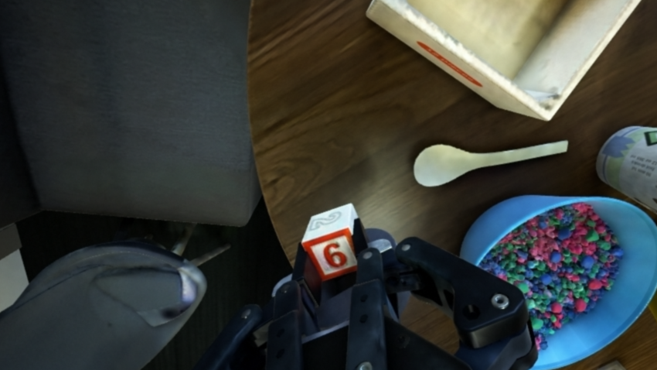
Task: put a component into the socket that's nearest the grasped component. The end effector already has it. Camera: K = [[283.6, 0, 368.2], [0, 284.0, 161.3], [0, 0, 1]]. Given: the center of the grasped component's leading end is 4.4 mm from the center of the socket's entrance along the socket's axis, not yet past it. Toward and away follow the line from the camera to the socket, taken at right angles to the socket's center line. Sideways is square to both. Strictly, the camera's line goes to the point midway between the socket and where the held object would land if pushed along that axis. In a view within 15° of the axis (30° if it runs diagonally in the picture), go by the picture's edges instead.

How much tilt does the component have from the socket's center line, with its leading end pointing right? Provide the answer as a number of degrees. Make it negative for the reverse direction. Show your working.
Leading end at (346, 258)
20 mm back along its center line: (334, 233)
If it were straight, that would be at (329, 236)
The difference has a component of 5.7 px right
At about 1.66 px/mm, that's 5.7 / 1.66 = 3.4 mm
Its back end leans asin(3.4 / 20) = 10° that way, so its leading end points left
Final answer: -10
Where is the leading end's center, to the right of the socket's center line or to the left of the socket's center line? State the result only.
right
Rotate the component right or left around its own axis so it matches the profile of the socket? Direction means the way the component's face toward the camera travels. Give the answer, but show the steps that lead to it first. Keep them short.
Across its leading end, its midline runs from (325, 265) to (367, 252)
Matched to the socket, that would run from (324, 267) to (367, 250)
So it's rolled about 7° left
Final answer: right
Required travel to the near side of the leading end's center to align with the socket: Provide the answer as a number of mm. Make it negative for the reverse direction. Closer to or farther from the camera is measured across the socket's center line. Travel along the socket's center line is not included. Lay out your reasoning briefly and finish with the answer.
Leading end at (346, 258), socket at (344, 269)
Gap along the axis ≈ 4.4 mm
Pushed straight in, it lands at (349, 263)
Its miss has a component of 1.4 px to the far side
Scale that way ≈ 0.9 px/mm
Offset = 1.4 / 0.9 = 1.6 mm
Final answer: 1.6
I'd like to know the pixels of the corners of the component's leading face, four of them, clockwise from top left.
(328, 250), (367, 238), (367, 268), (321, 282)
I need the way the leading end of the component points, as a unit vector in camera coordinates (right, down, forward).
[0.35, 0.89, 0.30]
